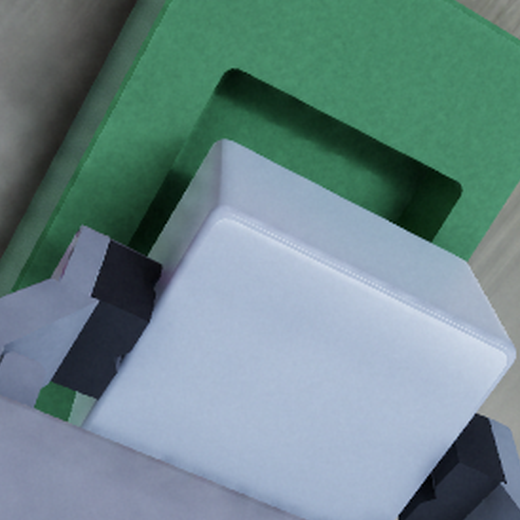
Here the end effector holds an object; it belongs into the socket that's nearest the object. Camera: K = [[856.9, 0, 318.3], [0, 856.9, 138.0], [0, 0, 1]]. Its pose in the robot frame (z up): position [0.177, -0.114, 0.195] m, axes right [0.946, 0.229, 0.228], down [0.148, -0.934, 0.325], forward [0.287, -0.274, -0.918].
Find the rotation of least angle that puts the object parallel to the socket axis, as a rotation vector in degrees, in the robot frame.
[-3, 7, 0]

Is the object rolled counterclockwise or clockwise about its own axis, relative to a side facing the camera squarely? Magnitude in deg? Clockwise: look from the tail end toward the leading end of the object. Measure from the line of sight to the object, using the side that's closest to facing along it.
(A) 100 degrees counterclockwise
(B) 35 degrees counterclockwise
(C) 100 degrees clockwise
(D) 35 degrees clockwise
D

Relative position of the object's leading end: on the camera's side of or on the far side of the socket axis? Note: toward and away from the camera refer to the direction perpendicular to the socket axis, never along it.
far side

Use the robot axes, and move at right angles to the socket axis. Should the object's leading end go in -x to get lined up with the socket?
no

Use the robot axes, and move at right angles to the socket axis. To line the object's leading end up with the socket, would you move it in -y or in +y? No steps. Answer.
+y

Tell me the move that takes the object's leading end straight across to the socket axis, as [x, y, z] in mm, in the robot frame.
[1.8, 9.0, 0.0]

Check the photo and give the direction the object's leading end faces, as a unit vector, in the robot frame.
[0.12, 0.05, -0.99]

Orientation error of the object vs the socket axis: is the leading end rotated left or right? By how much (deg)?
right, 7 degrees

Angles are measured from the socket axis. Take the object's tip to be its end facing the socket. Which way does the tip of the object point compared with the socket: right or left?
Right

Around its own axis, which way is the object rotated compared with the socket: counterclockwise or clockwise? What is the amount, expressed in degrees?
0 degrees
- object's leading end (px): (276, 317)
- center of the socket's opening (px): (284, 247)
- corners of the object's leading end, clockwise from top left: (219, 133), (473, 264), (325, 472), (79, 370)
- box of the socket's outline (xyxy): [89, 63, 467, 402]
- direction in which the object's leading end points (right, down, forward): [-0.10, -0.35, 0.93]
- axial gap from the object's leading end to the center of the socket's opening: 12.4 mm
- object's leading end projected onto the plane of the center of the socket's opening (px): (265, 286)
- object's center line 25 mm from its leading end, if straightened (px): (304, 395)
